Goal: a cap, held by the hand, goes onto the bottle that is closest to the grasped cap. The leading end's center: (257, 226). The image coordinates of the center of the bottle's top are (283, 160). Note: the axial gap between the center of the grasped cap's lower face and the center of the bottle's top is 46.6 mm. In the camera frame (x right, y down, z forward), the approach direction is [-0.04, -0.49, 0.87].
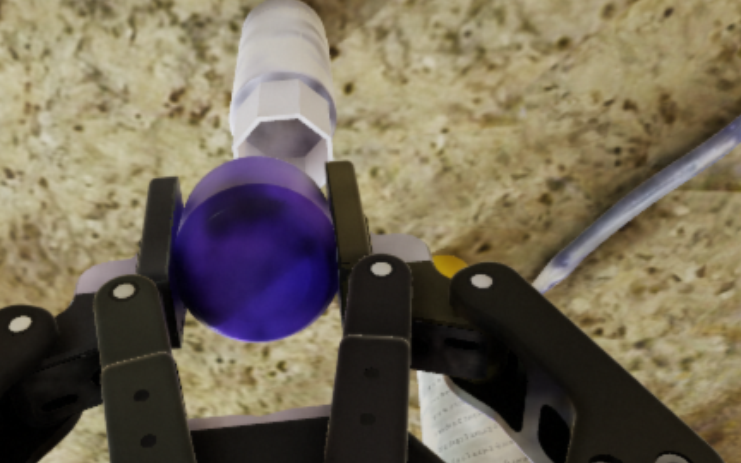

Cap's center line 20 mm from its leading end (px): (255, 254)
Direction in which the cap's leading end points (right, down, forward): [-0.06, -0.28, 0.96]
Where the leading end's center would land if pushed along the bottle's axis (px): (263, 142)
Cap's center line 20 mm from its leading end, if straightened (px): (254, 273)
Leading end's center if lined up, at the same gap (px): (282, 246)
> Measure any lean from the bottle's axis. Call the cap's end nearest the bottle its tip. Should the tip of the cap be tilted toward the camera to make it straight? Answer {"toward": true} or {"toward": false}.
{"toward": true}
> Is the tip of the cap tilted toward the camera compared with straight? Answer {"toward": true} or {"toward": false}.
{"toward": false}
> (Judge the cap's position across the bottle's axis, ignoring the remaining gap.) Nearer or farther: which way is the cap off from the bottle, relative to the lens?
Nearer
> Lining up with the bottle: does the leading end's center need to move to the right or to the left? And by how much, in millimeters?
6.3 mm right
